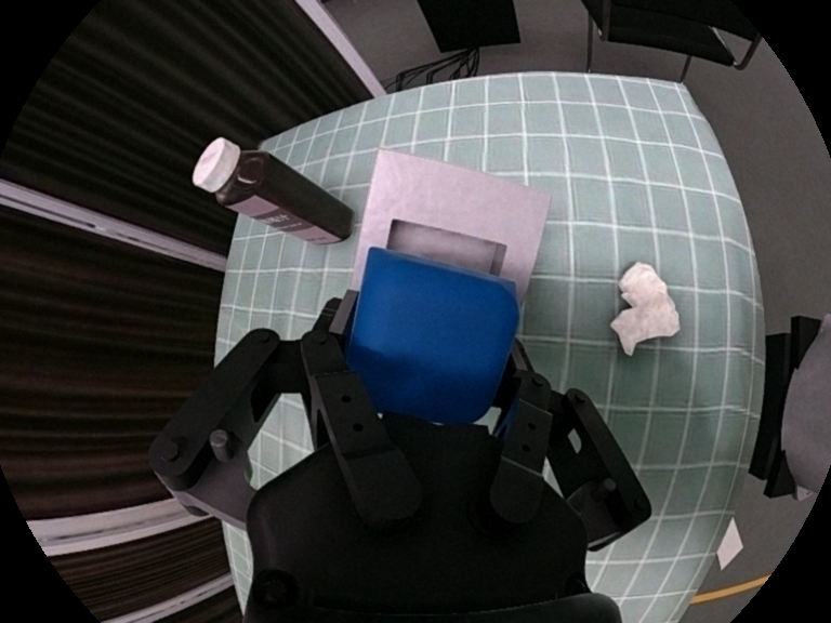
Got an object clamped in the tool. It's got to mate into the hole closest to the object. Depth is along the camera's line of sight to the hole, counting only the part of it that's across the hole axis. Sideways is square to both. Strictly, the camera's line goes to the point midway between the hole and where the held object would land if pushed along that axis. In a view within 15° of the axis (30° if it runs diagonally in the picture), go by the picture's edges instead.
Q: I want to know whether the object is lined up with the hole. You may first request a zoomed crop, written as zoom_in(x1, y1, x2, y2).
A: zoom_in(240, 70, 580, 410)
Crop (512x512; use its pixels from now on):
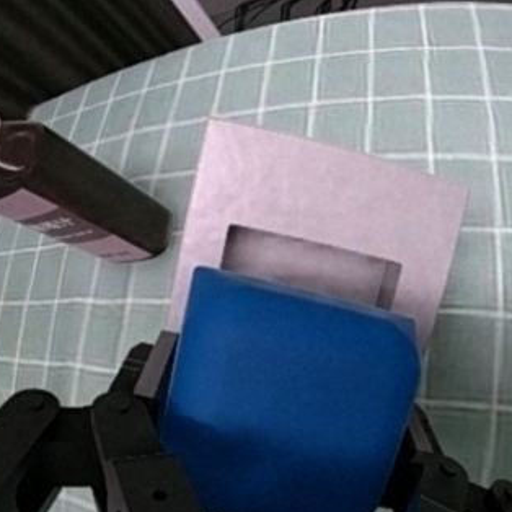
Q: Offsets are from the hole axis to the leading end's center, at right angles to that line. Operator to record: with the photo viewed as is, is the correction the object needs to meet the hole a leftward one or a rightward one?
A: Rightward
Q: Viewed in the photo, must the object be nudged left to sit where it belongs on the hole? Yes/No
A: No
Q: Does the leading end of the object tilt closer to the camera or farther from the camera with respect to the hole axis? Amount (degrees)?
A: 8° farther
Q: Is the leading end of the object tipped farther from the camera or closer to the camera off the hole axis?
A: Farther
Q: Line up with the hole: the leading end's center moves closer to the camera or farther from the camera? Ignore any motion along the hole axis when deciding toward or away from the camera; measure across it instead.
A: Closer
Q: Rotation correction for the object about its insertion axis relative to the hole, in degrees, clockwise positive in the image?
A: -2
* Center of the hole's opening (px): [299, 329]
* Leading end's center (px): [272, 374]
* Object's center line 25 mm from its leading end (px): [279, 393]
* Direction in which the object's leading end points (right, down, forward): [-0.07, -0.20, 0.98]
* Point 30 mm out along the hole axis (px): [313, 354]
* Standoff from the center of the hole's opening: 19 mm
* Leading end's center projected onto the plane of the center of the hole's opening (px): [267, 357]
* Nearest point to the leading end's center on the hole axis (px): [307, 344]
